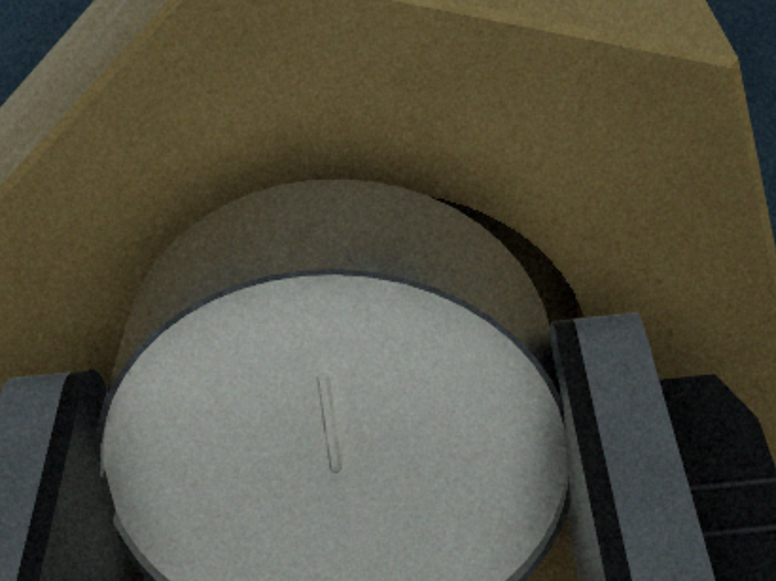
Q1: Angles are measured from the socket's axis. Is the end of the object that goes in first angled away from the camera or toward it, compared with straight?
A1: away

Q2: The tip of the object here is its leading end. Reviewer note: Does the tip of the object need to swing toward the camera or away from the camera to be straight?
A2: The tip needs to swing 4° toward the camera.

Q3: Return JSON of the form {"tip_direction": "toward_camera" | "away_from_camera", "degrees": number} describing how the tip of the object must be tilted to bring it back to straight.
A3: {"tip_direction": "toward_camera", "degrees": 4}

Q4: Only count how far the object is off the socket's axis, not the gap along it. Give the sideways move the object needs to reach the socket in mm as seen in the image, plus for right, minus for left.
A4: +3.5 mm

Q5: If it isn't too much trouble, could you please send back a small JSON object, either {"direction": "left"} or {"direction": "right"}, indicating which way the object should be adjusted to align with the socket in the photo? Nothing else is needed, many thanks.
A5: {"direction": "right"}

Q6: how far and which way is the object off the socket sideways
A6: 3.5 mm left

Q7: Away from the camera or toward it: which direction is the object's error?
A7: Toward the camera.

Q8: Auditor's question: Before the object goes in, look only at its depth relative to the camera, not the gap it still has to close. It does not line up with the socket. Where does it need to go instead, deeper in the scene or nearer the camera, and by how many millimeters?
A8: Deeper in the scene, 6.0 mm

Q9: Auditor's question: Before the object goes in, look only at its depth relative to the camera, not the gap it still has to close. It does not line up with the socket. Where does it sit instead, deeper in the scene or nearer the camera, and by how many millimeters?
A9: Nearer the camera, 6.0 mm
